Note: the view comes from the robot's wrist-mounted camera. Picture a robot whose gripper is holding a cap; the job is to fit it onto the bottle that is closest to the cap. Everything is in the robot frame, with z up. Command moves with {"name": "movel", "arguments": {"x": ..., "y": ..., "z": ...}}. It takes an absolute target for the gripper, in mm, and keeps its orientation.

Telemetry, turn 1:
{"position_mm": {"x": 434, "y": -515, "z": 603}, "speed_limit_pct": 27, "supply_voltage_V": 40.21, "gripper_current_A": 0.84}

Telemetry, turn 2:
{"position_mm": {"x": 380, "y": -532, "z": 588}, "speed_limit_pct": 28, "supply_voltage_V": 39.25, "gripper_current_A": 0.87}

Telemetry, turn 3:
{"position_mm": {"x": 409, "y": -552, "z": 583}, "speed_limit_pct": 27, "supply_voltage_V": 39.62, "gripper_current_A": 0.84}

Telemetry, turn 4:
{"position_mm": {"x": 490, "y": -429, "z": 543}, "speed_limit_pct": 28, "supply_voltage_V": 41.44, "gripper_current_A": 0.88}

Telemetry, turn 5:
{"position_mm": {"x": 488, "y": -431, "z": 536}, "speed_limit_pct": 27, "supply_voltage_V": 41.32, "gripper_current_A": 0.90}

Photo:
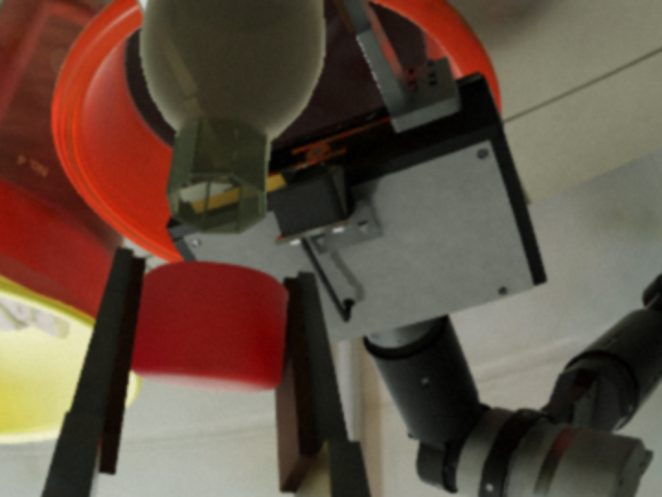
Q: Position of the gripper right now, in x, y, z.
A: {"x": 488, "y": -431, "z": 536}
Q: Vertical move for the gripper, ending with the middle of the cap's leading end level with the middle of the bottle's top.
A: {"name": "movel", "arguments": {"x": 488, "y": -431, "z": 509}}
